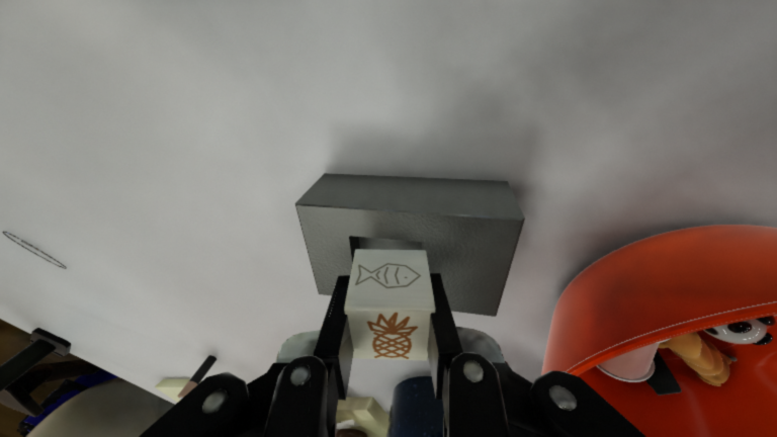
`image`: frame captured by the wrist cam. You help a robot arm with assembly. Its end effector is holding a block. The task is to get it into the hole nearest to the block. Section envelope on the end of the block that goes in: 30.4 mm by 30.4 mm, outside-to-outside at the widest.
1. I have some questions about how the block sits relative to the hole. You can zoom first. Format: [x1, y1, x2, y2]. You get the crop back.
[290, 160, 490, 360]
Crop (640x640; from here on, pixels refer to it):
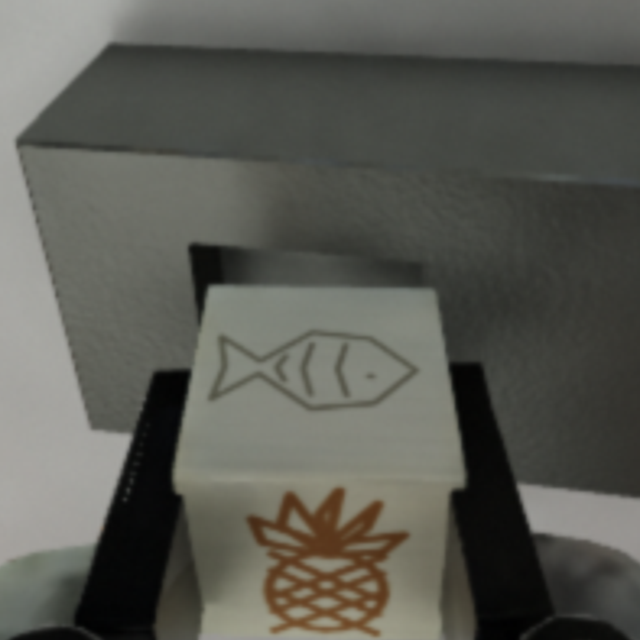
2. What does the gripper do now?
Tilt the block's tail end 9° left and 2° away from the camera, pivoting on its leading end. Turn it 2° counterclockwise, as seen from its tail end. Move the block 2.8 mm left and 5.0 mm away from the camera. Then push it straight in.
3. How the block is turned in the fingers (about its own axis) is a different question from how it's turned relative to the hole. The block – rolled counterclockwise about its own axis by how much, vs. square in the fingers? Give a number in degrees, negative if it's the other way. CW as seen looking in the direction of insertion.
-1
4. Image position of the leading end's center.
(320, 367)
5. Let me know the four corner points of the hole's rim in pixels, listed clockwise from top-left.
(186, 242), (423, 262), (416, 430), (210, 406)
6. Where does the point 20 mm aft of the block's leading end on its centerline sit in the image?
(319, 485)
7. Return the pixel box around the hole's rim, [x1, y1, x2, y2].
[186, 242, 423, 430]
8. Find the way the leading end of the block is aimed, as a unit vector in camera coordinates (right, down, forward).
[0.01, -0.54, 0.84]
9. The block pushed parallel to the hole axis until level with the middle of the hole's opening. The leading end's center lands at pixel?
(331, 323)
